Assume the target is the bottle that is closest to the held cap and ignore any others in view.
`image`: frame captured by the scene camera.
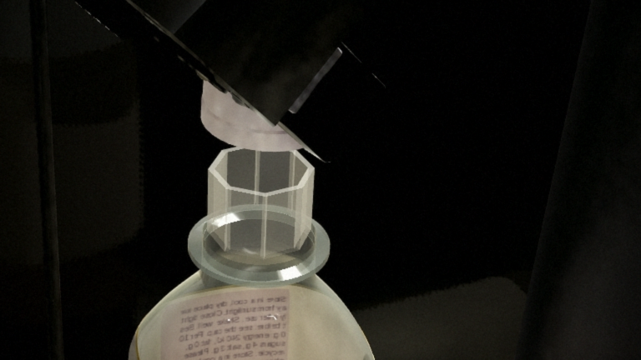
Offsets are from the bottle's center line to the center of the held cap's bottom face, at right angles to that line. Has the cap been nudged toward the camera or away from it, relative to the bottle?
Away from it
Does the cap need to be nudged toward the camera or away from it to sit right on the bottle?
Toward it
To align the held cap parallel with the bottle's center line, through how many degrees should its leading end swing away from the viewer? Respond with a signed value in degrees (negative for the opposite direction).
0
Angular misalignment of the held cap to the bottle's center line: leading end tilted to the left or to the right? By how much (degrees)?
2° left
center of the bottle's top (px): [261, 168]
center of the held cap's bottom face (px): [266, 119]
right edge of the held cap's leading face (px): [331, 124]
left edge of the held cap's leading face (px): [200, 115]
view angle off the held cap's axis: 62°
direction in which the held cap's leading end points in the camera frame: [-0.09, 0.86, 0.51]
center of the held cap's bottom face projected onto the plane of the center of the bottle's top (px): [264, 161]
